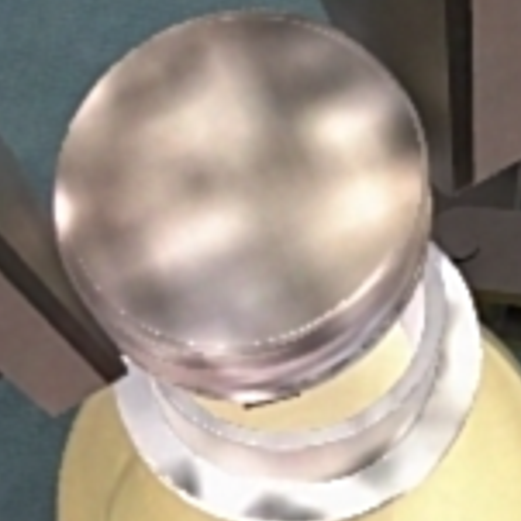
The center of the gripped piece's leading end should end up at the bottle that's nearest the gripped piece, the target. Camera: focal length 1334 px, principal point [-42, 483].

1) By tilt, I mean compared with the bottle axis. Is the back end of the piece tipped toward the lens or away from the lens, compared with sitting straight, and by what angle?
Toward the lens, 9°
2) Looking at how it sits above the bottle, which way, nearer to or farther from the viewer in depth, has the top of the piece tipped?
Toward the viewer
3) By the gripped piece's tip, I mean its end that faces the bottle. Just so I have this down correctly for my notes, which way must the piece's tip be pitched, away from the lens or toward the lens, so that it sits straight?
Toward
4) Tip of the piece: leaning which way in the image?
Right
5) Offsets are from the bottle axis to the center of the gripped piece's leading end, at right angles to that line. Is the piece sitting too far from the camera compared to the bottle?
Yes
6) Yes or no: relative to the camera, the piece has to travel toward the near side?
Yes
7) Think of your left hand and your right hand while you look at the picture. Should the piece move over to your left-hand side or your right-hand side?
It should move over to the right-hand side.
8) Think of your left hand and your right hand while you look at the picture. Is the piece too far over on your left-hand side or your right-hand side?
It's too far over on the left-hand side.
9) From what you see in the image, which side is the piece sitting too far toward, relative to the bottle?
The left
